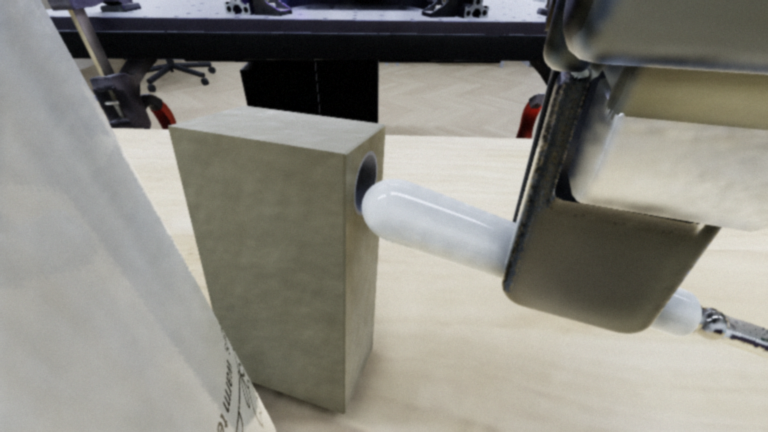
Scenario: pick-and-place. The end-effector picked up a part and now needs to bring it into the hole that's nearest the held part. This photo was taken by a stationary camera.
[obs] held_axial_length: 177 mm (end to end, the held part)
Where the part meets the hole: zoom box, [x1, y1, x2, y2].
[230, 60, 540, 370]
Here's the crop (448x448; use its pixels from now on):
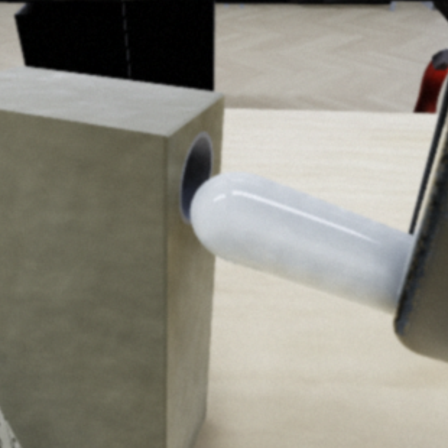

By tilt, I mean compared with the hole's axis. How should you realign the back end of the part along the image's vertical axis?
Tilt it up

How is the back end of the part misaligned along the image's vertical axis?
Tilted down

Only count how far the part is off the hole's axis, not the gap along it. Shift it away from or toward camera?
Away

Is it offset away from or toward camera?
Toward
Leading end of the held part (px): (194, 200)
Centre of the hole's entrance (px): (197, 178)
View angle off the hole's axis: 73°
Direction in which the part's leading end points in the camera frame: [-0.92, -0.33, 0.22]
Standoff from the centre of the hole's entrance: 3 mm
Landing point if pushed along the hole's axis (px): (176, 196)
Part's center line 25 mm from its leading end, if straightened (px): (370, 233)
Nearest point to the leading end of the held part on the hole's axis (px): (213, 181)
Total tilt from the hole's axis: 9°
